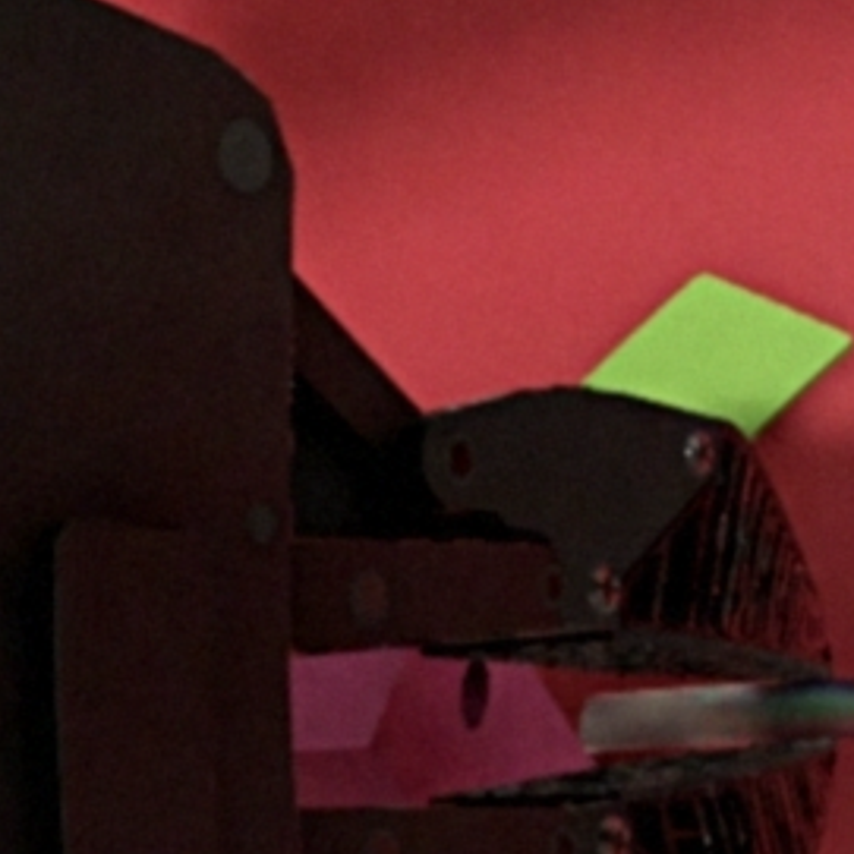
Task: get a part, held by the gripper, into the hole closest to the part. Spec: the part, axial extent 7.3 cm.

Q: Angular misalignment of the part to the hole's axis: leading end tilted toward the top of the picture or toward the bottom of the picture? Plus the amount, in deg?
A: down, 1°
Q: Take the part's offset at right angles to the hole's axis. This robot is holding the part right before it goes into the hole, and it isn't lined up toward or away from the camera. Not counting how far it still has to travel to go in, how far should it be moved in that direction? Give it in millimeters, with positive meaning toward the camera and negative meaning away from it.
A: -1.7 mm
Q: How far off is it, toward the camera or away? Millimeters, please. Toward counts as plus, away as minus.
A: +1.7 mm
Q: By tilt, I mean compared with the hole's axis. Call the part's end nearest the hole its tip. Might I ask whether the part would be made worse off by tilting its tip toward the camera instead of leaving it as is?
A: No
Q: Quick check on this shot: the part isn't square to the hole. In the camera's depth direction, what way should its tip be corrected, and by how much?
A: Toward the camera, 6°
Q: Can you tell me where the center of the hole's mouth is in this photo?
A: x=475, y=692
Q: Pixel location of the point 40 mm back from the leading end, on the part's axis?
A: x=816, y=712
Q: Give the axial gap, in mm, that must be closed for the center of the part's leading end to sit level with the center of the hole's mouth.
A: 23.1 mm
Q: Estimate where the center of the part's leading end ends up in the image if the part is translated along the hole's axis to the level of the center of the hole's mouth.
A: x=470, y=727
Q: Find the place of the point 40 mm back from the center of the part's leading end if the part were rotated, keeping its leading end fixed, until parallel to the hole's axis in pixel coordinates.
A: x=828, y=716
